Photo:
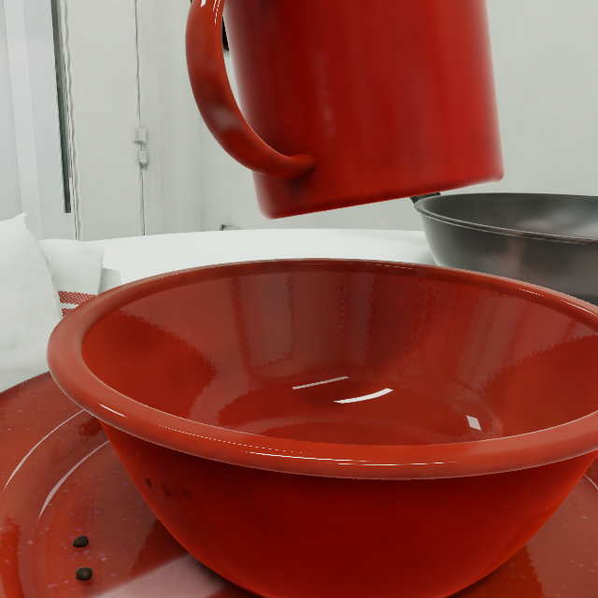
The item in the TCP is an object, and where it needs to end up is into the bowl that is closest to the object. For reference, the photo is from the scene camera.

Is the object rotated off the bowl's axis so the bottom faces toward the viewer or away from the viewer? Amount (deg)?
7° toward
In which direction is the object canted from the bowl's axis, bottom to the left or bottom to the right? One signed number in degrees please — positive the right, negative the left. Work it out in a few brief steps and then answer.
Bottom at (379, 201)
50 mm back along its center line: (357, 45)
If it were straight, that would be at (390, 39)
The difference has a component of 32.6 px to the left
At about 3.2 px/mm, that's 32.6 / 3.2 = 10.2 mm
Its upper end leans asin(10.2 / 50) = 12° that way, so its bottom points to the right
=> 12
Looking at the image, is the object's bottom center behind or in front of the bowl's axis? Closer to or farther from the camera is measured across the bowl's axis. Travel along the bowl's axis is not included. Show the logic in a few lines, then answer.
Bottom at (379, 201), bowl at (347, 319)
Gap along the axis ≈ 30.5 mm
Pushed straight in, it lands at (374, 291)
Its miss has a component of 29.6 px away from the viewer
Scale that way ≈ 0.87 px/mm
Offset = 29.6 / 0.87 = 34.0 mm
=> behind
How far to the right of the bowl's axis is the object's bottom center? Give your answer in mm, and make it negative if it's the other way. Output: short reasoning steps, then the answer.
Bottom at (379, 201), bowl at (347, 319)
Gap along the axis ≈ 30.5 mm
Pushed straight in, it lands at (374, 291)
Its miss has a component of 25.2 px to the right
Scale that way ≈ 3.16 px/mm
Offset = 25.2 / 3.16 = 8.0 mm
=> 8.0
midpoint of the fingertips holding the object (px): (248, 47)
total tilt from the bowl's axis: 14°
